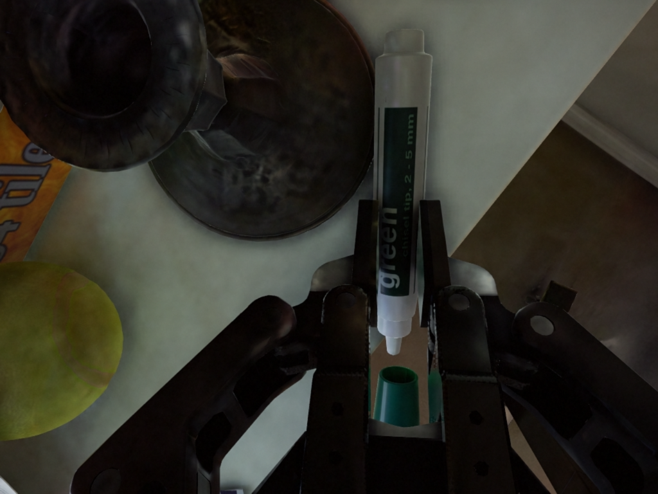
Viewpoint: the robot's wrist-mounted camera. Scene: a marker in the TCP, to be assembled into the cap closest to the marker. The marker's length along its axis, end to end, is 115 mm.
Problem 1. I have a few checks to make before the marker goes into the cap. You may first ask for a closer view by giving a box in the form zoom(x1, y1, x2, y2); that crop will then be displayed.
zoom(310, 270, 460, 420)
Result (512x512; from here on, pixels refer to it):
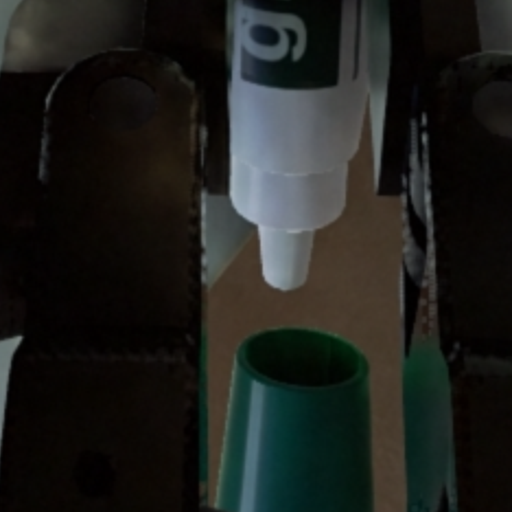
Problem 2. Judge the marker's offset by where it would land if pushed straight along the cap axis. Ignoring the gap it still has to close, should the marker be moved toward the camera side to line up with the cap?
Yes
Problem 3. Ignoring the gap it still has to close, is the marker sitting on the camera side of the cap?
No
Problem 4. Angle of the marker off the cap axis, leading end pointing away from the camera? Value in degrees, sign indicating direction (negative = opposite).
11
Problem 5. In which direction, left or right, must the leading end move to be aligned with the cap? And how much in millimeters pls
2.4 mm right
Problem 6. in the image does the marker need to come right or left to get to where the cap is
right
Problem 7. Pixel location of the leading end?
[284, 290]
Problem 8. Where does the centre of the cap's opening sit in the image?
[302, 357]
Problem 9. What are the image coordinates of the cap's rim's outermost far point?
[303, 330]
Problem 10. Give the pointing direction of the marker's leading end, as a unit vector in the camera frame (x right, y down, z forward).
[0.03, 0.93, 0.36]
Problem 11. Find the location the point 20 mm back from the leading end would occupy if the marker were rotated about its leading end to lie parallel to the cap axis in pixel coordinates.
[292, 127]
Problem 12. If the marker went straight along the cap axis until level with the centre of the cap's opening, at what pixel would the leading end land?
[282, 334]
